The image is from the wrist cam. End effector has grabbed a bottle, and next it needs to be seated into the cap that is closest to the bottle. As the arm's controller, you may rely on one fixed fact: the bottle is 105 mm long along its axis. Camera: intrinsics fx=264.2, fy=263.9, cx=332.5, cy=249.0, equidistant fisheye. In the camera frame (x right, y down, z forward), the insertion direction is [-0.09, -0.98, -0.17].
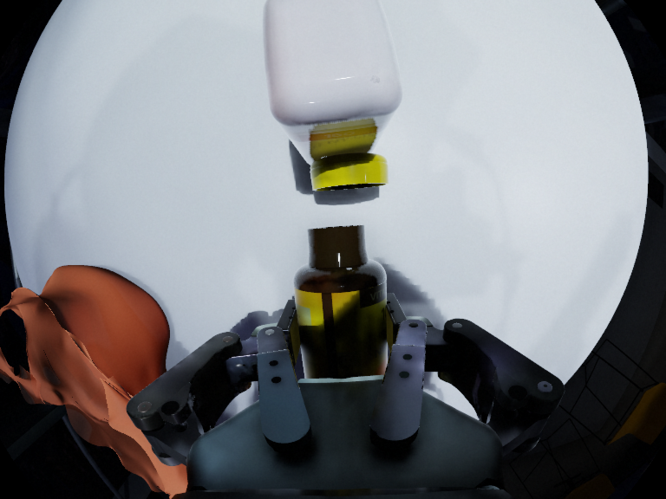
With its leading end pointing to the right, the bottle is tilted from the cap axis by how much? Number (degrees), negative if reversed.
1
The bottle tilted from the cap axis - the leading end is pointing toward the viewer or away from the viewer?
Away
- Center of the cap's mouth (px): [350, 186]
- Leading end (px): [335, 226]
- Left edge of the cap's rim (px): [315, 190]
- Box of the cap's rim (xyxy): [316, 183, 386, 190]
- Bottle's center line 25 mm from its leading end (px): [339, 273]
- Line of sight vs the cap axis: 87°
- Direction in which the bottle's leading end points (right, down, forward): [-0.07, -0.99, -0.10]
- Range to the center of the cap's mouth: 13.9 cm
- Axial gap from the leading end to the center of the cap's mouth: 20.2 mm
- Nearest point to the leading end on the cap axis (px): [354, 225]
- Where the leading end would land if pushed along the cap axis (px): [332, 188]
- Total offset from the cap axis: 9.7 mm
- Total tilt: 4°
